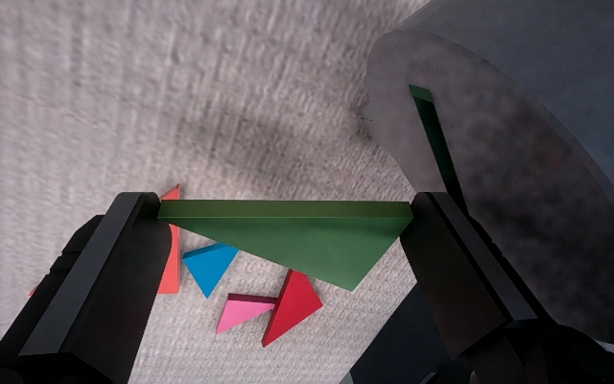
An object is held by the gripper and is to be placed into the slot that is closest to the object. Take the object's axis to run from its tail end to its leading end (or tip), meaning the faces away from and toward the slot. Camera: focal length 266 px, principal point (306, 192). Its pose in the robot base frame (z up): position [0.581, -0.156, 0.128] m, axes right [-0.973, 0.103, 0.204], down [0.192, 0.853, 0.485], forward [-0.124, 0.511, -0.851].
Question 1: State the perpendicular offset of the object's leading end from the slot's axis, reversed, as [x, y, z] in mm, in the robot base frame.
[0.2, -0.3, 0.1]

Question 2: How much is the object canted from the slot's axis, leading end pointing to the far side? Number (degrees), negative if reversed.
-19

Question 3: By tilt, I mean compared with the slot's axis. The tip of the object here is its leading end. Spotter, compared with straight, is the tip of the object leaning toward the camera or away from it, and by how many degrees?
Toward the camera, 19°

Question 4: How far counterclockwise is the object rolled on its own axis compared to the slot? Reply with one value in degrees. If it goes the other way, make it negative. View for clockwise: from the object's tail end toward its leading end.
-15

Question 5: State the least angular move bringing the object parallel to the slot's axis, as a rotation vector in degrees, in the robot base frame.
[9, -18, -6]

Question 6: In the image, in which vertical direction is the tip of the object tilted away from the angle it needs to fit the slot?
Down

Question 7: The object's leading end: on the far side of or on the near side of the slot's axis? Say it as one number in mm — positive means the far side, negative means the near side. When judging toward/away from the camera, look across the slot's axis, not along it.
0.4

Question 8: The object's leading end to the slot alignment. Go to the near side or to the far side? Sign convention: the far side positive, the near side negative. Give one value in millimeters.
-0.4

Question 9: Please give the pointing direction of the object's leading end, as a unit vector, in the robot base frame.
[-0.79, -0.51, 0.34]

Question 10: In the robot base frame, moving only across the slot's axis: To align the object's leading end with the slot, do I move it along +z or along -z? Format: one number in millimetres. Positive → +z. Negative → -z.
0.1
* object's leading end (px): (412, 209)
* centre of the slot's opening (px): (451, 184)
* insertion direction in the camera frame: [0.83, -0.55, -0.11]
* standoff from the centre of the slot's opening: 13.4 mm
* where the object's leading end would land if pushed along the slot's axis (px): (451, 184)
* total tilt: 21°
